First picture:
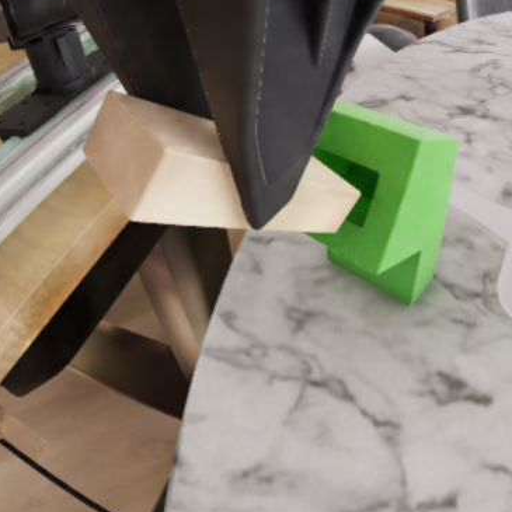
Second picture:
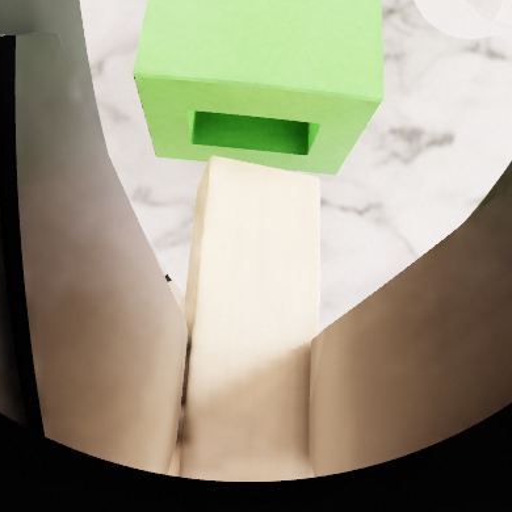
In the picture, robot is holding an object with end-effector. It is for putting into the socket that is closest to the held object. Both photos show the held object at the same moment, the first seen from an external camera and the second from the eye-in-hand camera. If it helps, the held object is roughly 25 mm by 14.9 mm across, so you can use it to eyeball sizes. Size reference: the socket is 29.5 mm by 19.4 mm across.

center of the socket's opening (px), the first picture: [335, 184]
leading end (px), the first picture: [320, 190]
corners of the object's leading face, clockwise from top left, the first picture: [305, 150], [362, 193], [335, 233], [282, 188]
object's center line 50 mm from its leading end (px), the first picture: [209, 168]
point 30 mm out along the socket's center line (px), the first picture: [277, 194]
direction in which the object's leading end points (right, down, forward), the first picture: [0.67, 0.16, 0.72]
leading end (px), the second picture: [257, 181]
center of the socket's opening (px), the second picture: [251, 134]
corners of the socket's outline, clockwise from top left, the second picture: [187, 110], [321, 123], [307, 155], [190, 143]
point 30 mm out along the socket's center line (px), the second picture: [240, 260]
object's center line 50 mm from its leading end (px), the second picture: [243, 405]
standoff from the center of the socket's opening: 11.6 mm
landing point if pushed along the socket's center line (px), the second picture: [261, 135]
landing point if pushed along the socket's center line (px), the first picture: [340, 187]
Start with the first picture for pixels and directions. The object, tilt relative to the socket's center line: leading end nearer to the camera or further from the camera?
further
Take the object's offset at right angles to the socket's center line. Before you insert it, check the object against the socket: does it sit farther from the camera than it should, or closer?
Closer
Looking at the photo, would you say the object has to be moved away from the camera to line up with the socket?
Yes
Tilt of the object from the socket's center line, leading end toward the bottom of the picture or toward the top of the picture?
down
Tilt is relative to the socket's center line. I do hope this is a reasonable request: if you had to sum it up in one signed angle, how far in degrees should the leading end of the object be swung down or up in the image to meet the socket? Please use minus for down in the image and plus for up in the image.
+10.5°
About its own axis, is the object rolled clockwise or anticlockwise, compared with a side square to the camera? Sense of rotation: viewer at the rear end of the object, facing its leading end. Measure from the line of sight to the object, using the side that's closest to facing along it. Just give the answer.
clockwise
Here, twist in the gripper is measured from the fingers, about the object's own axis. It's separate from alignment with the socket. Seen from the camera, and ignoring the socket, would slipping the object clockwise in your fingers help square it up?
No
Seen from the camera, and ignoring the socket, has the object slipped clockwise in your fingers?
Yes
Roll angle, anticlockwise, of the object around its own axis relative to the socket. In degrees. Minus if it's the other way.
-11.8
